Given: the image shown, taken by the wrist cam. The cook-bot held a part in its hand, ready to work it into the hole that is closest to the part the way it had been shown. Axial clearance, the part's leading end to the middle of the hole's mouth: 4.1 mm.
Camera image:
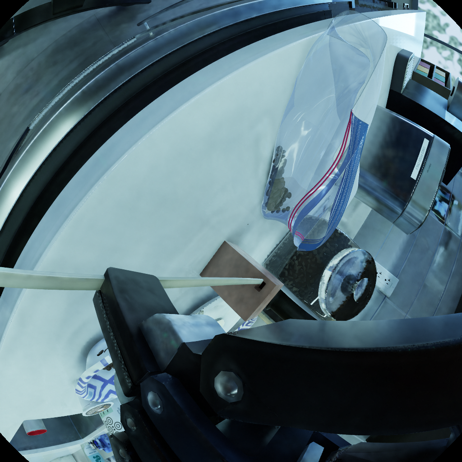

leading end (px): (261, 281)
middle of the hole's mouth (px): (259, 285)
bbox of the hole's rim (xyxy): [253, 279, 266, 292]
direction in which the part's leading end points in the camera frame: [0.44, 0.19, 0.88]
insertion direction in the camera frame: [0.44, 0.22, 0.87]
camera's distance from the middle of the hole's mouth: 21.8 cm
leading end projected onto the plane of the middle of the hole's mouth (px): (262, 281)
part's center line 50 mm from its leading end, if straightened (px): (241, 281)
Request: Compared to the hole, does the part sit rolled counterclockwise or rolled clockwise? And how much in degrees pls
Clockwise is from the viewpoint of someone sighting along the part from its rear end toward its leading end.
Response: Unclear from this view: somewhere between 26.0 degrees clockwise and 16.0 degrees counterclockwise. A closer look or another angle would help.
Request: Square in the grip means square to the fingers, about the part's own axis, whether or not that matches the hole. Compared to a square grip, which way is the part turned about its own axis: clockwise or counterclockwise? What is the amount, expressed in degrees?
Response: Unclear from this view: probably between 21.0 degrees clockwise and 21.0 degrees counterclockwise. I'd look again from closer, or from another side.
